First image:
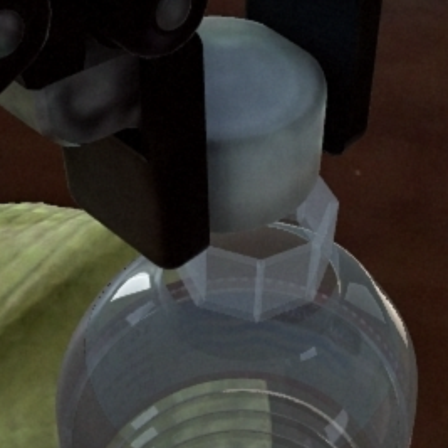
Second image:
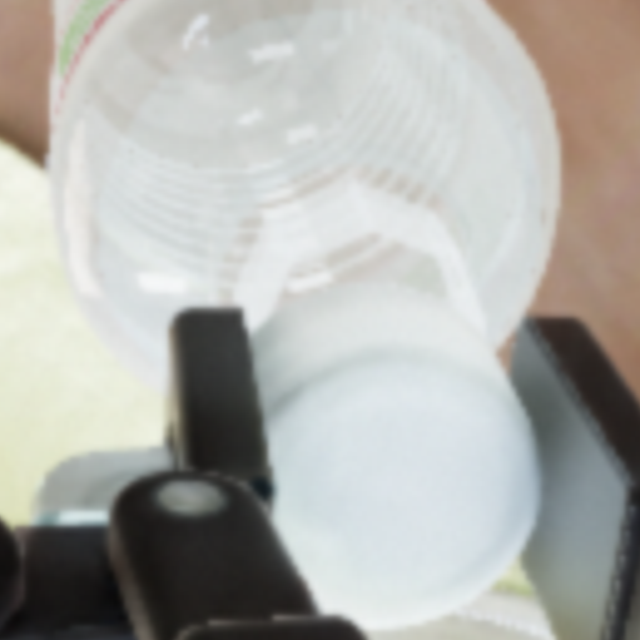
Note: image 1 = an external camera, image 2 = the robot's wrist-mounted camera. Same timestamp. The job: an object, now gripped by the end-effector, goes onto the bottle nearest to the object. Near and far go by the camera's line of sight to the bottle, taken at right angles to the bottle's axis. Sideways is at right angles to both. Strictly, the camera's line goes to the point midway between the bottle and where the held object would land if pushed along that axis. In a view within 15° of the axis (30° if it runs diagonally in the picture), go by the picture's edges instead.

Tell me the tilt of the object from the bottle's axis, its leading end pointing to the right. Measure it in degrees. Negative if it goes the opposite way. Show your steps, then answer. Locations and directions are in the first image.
Leading end at (220, 160)
10 mm back along its center line: (221, 110)
If it were straight, that would be at (221, 110)
The difference has a component of 0.1 px to the right
At about 7.14 px/mm, that's 0.1 / 7.14 = 0.0 mm
Its back end leans asin(0.0 / 10) = 0° that way
So: 0
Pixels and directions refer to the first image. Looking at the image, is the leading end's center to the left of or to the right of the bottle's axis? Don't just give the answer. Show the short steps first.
Leading end at (220, 160), bottle at (256, 204)
Gap along the axis ≈ 2.8 mm
Pushed straight on, it lands at (219, 173)
Its miss has a component of 38.1 px to the left
Scale that way ≈ 6.77 px/mm
Offset = 38.1 / 6.77 = 5.6 mm
So: Left
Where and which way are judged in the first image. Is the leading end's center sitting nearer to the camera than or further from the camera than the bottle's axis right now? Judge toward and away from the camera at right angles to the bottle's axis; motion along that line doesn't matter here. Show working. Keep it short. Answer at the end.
The first image: leading end at (220, 160), bottle at (256, 204)
The second image: leading end at (359, 420), bottle at (368, 334)
Let g be the gap along the axis, d the offset away from the first image's camera, and s the offset to the right in the first image
s ≈ -5.6 mm
In the first image it looks 6.3 mm out along the axis: 0.68 g + 0.73 d + 0.02 s = 6.3
In the second image it looks -4.3 mm across the axis (right is positive): -0.96 d - 0.28 s = -4.3
Solving: g = 2.9 mm, d = 6.1 mm
So: Further
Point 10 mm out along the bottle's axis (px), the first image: (259, 156)
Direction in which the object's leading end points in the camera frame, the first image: [-0.19, 0.72, 0.67]
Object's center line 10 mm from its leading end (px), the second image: (375, 464)
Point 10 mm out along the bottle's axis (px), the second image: (385, 372)
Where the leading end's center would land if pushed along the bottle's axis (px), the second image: (355, 409)
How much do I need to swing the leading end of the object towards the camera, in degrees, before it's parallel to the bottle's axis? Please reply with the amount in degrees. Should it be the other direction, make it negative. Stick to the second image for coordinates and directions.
0
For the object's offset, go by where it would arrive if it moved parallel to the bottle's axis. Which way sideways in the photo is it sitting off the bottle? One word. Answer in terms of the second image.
left
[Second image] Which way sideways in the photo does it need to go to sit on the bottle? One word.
right
